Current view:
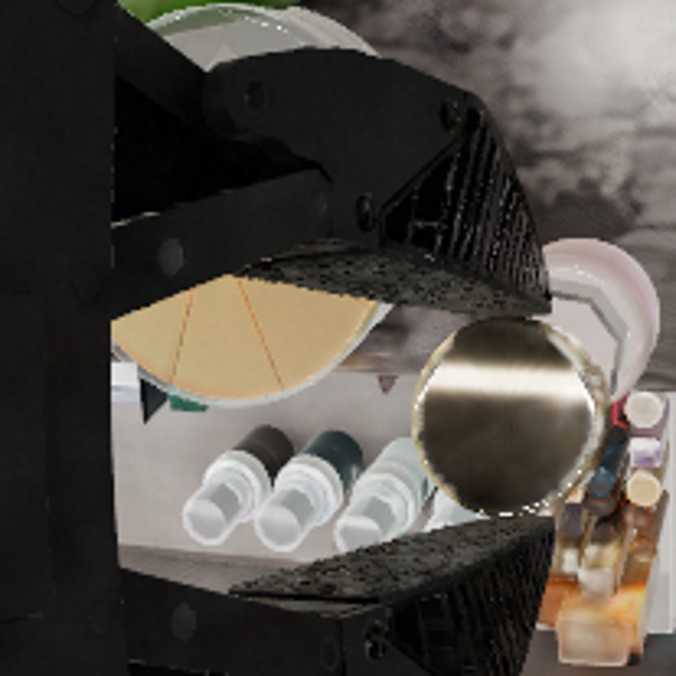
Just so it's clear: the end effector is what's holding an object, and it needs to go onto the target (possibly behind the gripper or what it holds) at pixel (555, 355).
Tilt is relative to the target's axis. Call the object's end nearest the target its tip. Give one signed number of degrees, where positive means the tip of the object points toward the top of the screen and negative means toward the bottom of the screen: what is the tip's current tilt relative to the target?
-21

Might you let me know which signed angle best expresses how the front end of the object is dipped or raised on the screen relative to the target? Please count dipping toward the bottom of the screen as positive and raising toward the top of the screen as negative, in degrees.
+21°

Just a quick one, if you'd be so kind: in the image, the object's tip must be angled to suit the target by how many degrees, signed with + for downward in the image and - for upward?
-21°
